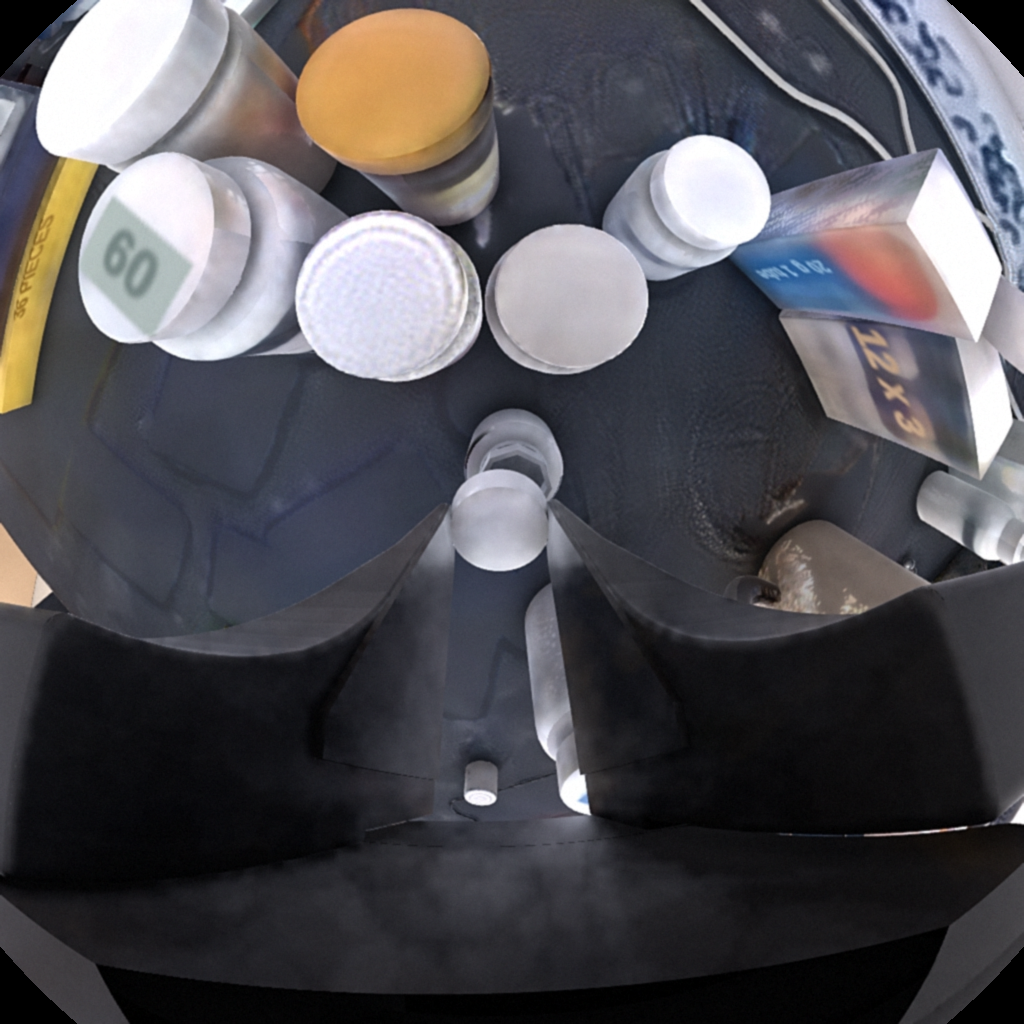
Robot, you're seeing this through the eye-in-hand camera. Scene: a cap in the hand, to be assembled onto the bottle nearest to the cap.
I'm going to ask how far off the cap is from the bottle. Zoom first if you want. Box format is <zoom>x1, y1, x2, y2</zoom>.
<zoom>420, 430, 590, 600</zoom>
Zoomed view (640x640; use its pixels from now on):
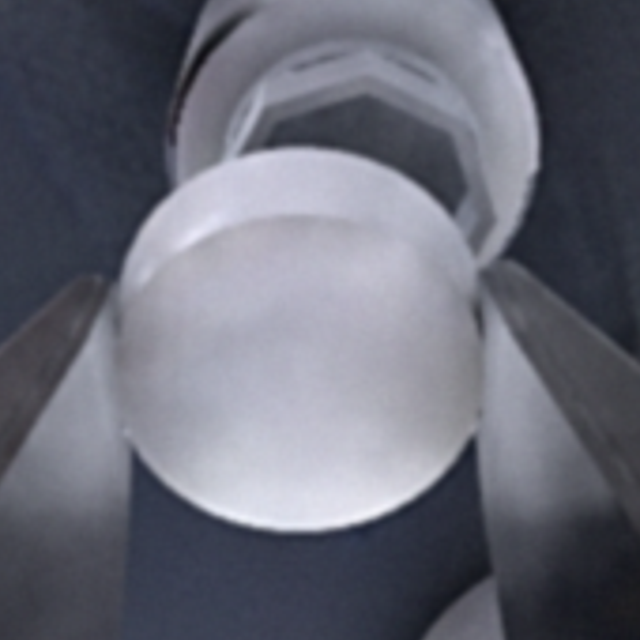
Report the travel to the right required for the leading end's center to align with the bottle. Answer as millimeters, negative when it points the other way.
+5
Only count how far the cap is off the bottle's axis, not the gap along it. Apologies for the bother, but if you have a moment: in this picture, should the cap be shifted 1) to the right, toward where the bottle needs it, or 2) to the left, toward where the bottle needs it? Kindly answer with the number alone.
1
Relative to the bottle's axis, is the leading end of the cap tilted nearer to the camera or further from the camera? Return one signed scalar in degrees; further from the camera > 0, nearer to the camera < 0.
-8
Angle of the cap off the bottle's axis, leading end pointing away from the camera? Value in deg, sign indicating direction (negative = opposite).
-8
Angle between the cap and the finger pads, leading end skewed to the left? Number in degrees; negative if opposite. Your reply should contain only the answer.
0
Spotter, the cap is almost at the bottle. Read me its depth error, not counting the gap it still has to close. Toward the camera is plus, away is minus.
-5 mm
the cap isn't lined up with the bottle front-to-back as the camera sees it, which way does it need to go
forward, toward the camera
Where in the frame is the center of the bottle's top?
(357, 211)
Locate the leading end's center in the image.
(300, 303)
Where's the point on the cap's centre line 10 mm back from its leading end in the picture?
(300, 376)
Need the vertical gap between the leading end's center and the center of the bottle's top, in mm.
7 mm
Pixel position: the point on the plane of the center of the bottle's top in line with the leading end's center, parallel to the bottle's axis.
(300, 270)
